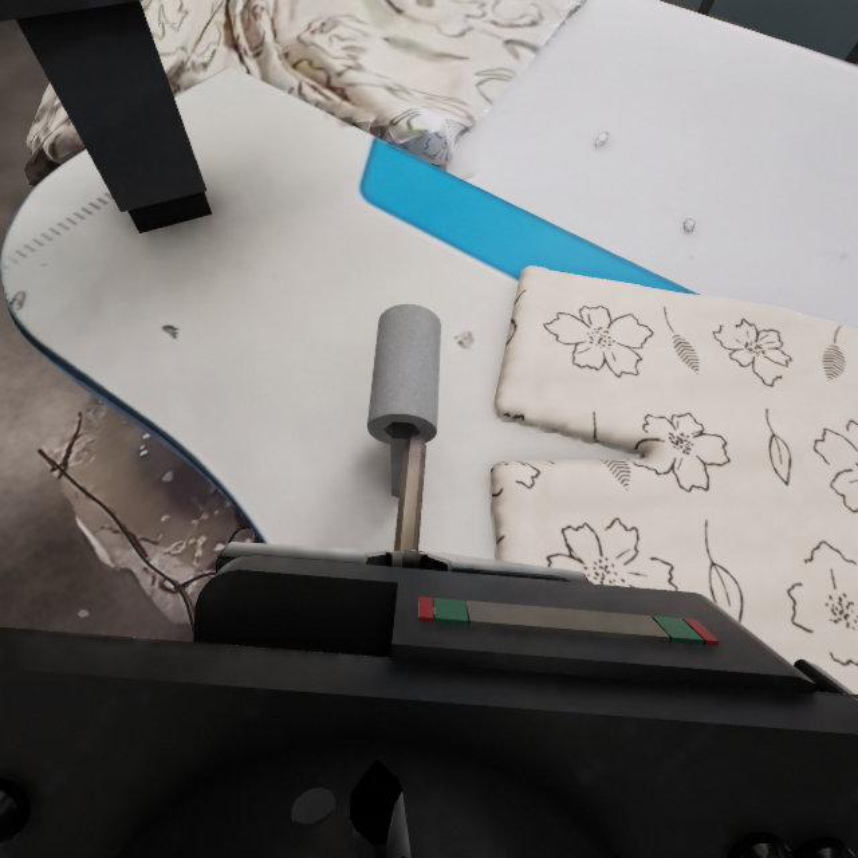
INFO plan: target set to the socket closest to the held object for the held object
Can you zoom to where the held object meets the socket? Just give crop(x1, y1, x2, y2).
crop(340, 370, 480, 510)
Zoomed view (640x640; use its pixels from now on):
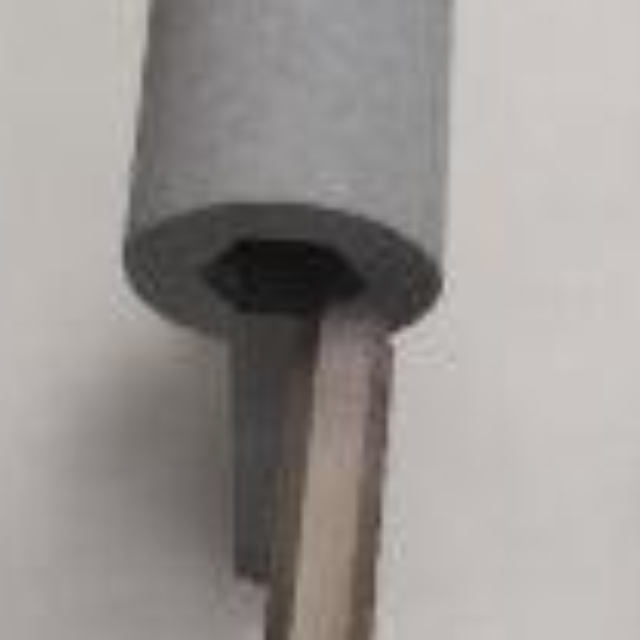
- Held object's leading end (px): (346, 317)
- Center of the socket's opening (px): (283, 279)
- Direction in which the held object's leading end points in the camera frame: [0.07, -0.87, 0.49]
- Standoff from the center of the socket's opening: 1.4 mm
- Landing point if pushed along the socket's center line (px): (347, 300)
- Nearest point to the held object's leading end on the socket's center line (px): (281, 297)
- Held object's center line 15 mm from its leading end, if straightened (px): (334, 525)
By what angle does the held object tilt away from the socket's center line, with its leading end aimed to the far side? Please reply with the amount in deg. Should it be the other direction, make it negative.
0.9
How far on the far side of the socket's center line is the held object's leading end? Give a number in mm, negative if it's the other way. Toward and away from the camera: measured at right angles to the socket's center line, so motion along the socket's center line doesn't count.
2.3
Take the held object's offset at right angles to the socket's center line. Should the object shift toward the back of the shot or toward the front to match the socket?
Toward the front
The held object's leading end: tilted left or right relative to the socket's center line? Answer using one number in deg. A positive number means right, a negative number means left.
1.5
